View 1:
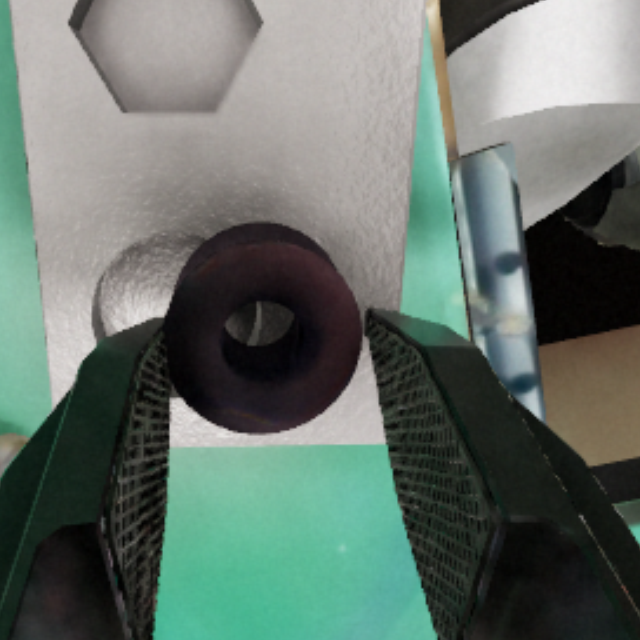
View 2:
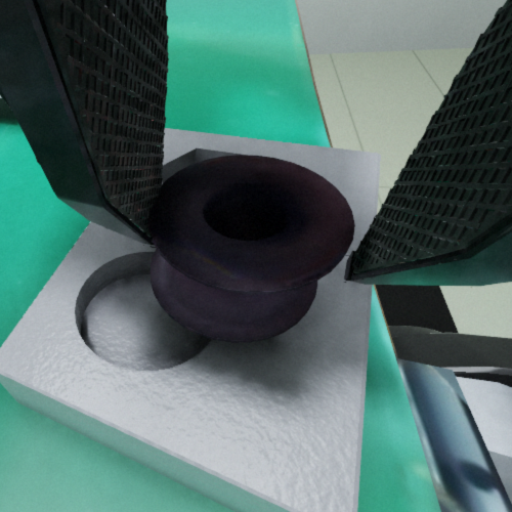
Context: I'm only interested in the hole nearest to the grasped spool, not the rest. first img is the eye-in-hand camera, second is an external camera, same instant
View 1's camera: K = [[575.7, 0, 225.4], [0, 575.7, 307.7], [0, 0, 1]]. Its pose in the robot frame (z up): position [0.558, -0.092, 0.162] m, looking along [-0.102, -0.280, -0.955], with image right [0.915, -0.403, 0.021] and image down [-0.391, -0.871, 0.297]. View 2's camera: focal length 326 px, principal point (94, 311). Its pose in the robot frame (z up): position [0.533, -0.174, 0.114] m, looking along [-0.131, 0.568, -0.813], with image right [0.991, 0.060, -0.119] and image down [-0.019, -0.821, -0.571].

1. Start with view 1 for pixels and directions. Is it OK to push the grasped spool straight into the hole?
No. Shift the grasped spool 16 mm left and 6 mm farther from the camera. Then push it straight in.
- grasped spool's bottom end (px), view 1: (258, 310)
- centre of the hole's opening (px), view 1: (176, 319)
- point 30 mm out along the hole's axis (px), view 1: (165, 377)
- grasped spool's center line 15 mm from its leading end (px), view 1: (265, 340)
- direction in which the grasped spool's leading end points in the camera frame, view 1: [-0.02, -0.32, 0.95]
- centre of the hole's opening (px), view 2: (145, 304)
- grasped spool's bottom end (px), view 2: (228, 272)
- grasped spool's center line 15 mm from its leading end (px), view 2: (246, 217)
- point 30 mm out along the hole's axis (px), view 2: (147, 205)
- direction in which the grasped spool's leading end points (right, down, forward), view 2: [0.13, 0.55, 0.82]
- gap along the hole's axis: 12 mm
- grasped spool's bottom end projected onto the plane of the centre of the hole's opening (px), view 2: (217, 306)
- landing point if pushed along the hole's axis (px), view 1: (253, 293)

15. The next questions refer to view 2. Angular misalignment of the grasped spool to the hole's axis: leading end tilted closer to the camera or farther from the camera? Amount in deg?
farther, 1.3 degrees
